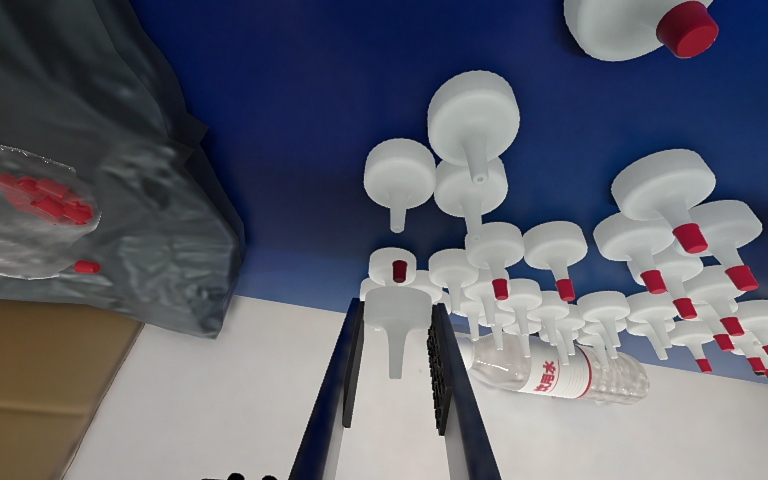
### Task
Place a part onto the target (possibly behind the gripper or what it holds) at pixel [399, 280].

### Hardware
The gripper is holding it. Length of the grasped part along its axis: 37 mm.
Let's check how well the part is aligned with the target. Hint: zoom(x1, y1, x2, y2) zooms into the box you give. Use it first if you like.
zoom(350, 250, 460, 360)
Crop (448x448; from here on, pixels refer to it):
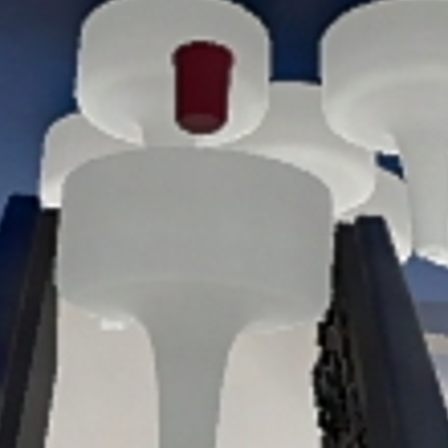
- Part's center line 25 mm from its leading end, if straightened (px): (188, 401)
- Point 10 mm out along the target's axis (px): (197, 197)
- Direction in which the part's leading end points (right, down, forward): [0.06, -0.87, 0.48]
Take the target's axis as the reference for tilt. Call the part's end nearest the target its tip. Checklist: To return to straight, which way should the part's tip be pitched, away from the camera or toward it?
The tip should be pitched 6° away from the camera.
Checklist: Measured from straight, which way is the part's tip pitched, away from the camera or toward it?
The tip is pitched 6° toward the camera.
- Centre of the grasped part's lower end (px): (196, 194)
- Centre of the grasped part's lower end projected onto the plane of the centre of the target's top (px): (199, 124)
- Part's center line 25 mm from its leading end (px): (188, 406)
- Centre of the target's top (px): (200, 124)
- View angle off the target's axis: 63°
